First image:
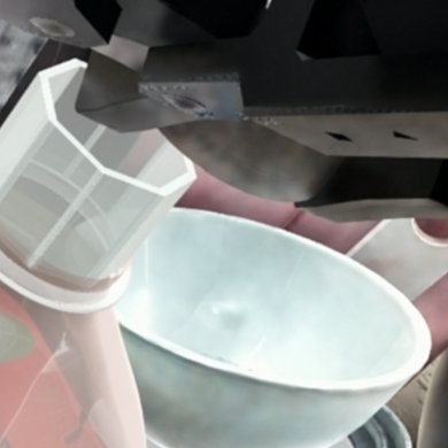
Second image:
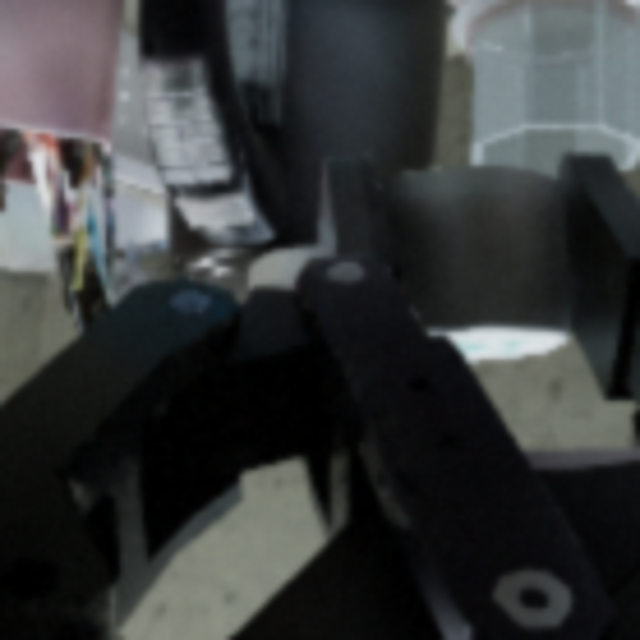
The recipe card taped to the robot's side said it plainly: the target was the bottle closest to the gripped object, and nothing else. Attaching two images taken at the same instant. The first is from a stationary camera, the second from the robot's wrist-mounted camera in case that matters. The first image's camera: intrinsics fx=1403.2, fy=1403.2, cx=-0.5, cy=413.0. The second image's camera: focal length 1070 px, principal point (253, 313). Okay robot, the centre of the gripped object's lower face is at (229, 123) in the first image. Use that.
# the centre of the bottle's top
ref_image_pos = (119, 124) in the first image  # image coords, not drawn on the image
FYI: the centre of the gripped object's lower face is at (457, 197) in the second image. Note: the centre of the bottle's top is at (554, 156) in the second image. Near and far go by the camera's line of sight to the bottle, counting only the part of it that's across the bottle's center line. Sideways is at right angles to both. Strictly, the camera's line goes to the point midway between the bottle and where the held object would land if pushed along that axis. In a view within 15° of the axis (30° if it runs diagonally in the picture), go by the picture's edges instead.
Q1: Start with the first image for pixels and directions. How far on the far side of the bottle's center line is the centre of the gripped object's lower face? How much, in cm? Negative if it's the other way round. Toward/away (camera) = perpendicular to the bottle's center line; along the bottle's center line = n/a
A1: 0.81

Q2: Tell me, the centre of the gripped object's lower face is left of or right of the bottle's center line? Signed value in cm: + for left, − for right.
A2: -1.22

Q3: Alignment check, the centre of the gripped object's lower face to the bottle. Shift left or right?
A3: Left
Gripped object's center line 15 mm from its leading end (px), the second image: (461, 291)
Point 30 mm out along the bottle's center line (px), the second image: (551, 346)
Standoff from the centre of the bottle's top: 0.70 cm
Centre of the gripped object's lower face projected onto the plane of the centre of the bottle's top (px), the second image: (458, 155)
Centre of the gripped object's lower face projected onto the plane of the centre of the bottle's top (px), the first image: (200, 157)

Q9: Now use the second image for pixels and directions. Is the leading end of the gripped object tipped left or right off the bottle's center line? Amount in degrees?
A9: 4° left
